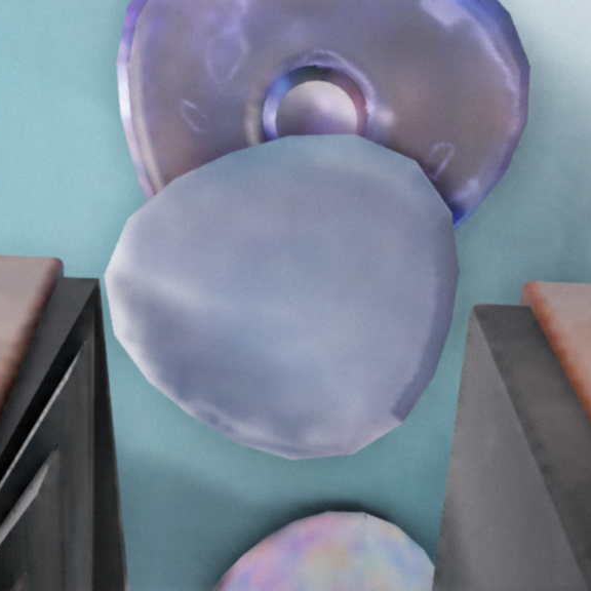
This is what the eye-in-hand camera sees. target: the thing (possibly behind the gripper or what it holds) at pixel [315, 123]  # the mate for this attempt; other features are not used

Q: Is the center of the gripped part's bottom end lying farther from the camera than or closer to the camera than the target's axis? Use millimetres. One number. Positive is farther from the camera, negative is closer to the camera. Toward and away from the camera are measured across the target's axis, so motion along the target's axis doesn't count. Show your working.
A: Leading end at (290, 295), target at (315, 123)
Gap along the axis ≈ 1.9 mm
Pushed straight on, it lands at (289, 282)
Its miss has a component of 155.5 px farther from the camera
Scale that way ≈ 16.42 px/mm
Offset = 155.5 / 16.42 = 9.5 mm
Answer: 9.5
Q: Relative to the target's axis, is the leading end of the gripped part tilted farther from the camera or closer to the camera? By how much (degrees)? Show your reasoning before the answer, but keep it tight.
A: Leading end at (290, 295)
10 mm back along its center line: (296, 372)
If it were straight, that would be at (295, 377)
The difference has a component of 5.1 px closer to the camera
At about 17.87 px/mm, that's 5.1 / 17.87 = 0.3 mm
Its back end leans asin(0.3 / 10) = 2° that way, so its leading end points farther from the camera
Answer: 2 degrees farther
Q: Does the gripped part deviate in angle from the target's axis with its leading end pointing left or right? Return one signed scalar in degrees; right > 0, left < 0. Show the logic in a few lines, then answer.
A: Leading end at (290, 295)
10 mm back along its center line: (296, 372)
If it were straight, that would be at (295, 377)
The difference has a component of 1.3 px right
At about 20.18 px/mm, that's 1.3 / 20.18 = 0.1 mm
Its back end leans asin(0.1 / 10) = 1° that way, so its leading end points left
Answer: -1
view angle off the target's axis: 15 degrees
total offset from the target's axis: 9.8 mm
